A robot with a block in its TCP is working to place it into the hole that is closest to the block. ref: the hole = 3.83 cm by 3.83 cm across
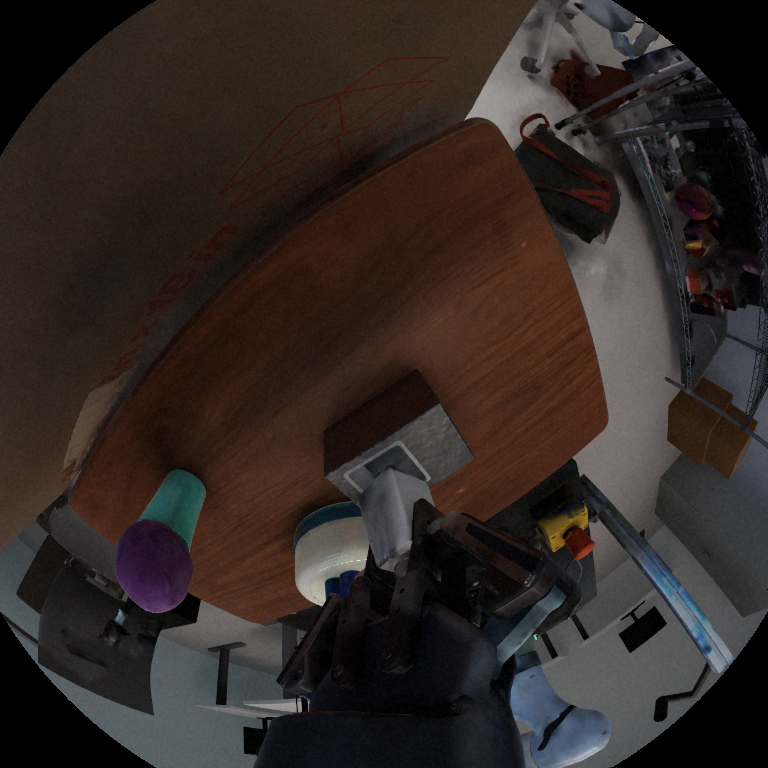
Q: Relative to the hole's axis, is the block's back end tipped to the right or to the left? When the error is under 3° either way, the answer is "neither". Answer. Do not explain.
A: neither
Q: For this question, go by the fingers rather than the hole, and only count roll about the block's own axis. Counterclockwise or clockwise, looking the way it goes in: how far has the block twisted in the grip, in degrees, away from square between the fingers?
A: counterclockwise, 6 degrees
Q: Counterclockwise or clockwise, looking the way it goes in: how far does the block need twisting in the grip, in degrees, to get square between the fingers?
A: clockwise, 6 degrees
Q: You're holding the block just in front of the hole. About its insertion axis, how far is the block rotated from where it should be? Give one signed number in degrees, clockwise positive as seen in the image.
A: -19°
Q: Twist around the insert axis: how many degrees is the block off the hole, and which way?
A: 19°, counterclockwise
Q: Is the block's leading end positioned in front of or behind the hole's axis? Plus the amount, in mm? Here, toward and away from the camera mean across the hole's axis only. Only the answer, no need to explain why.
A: behind, 12 mm
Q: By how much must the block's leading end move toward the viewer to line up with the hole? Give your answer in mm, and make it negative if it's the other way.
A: 12
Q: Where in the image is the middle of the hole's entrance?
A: (388, 477)
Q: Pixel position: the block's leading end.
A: (392, 490)
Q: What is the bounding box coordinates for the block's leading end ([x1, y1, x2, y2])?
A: [356, 462, 428, 513]
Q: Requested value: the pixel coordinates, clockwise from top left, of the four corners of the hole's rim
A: (346, 475), (398, 443), (427, 478), (380, 506)
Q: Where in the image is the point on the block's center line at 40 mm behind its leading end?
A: (406, 536)
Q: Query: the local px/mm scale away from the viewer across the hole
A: 1.1
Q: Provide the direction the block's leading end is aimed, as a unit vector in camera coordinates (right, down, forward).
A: [-0.17, -0.40, 0.90]
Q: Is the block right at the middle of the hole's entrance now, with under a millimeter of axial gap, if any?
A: yes
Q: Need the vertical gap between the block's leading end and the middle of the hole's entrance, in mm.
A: 1 mm
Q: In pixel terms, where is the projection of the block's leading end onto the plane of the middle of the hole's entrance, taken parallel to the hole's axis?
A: (392, 489)
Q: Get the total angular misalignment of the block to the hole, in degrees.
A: 1°
